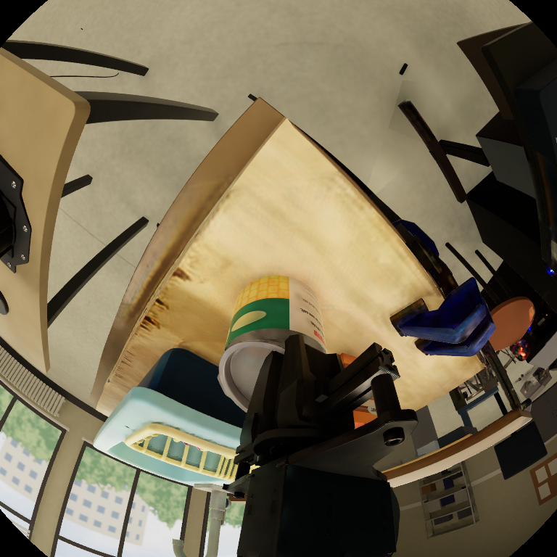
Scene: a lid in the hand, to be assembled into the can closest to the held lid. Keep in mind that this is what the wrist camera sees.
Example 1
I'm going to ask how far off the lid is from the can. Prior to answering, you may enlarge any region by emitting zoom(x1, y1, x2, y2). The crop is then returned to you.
zoom(180, 270, 360, 450)
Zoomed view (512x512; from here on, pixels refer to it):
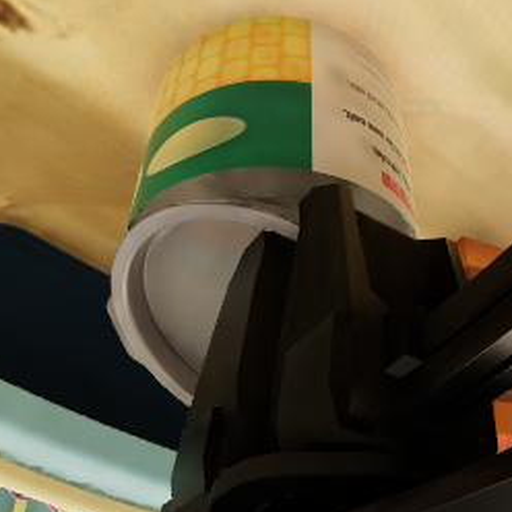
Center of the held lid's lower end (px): (267, 314)
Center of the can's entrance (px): (272, 263)
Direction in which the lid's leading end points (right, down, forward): [0.35, -0.30, 0.89]
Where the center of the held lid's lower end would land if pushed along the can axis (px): (269, 265)
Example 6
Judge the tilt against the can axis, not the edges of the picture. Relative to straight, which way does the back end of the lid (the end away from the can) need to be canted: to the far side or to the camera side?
Far side
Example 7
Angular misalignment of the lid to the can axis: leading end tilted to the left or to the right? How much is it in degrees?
19 deg right
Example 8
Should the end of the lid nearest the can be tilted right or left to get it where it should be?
left
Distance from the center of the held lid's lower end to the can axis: 1.1 mm
